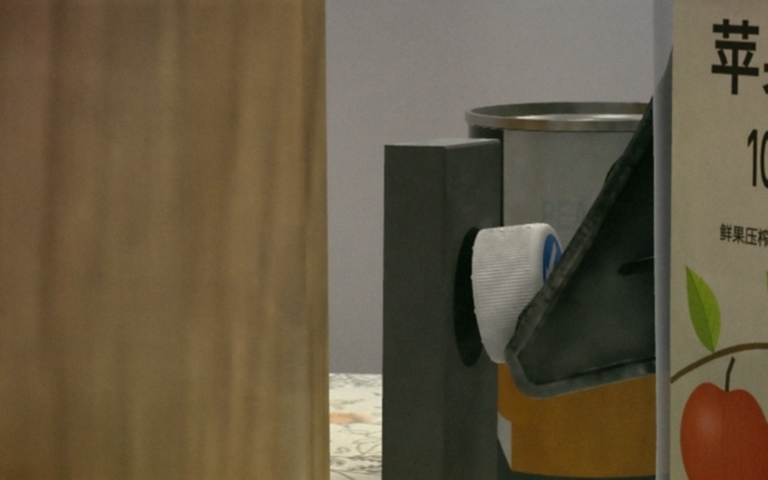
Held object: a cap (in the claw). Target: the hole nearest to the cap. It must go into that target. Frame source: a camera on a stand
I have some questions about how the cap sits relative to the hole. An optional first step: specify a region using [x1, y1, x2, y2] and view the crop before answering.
[350, 140, 640, 430]
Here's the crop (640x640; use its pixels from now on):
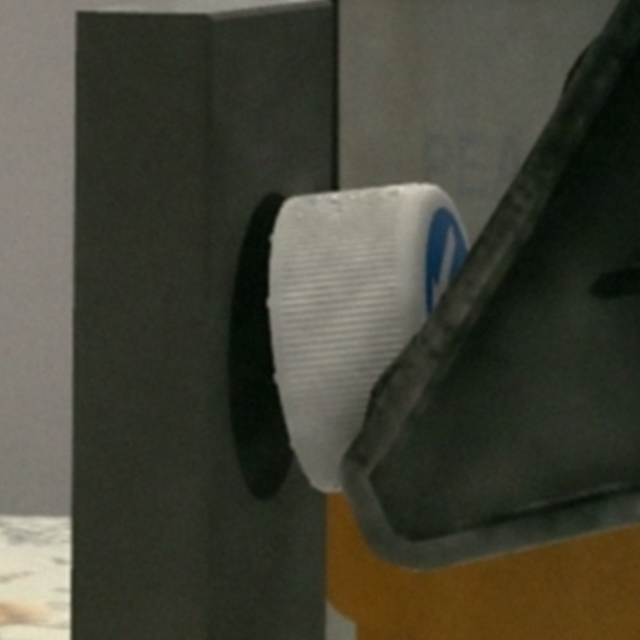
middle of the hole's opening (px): [269, 346]
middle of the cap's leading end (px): [307, 344]
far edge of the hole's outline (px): [308, 347]
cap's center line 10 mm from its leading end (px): [402, 334]
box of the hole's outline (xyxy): [228, 191, 309, 500]
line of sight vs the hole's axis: 75 degrees
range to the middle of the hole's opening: 58.5 cm
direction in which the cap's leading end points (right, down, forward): [-0.95, 0.11, 0.28]
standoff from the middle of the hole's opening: 4.0 mm
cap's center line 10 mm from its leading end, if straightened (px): [403, 348]
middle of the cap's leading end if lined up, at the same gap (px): [307, 347]
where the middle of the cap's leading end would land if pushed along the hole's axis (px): [269, 343]
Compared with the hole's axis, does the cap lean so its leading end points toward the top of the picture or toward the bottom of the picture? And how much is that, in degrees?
down, 8 degrees
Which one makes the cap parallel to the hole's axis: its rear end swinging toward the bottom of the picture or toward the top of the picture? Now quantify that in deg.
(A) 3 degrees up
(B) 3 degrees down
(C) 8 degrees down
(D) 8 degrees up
C
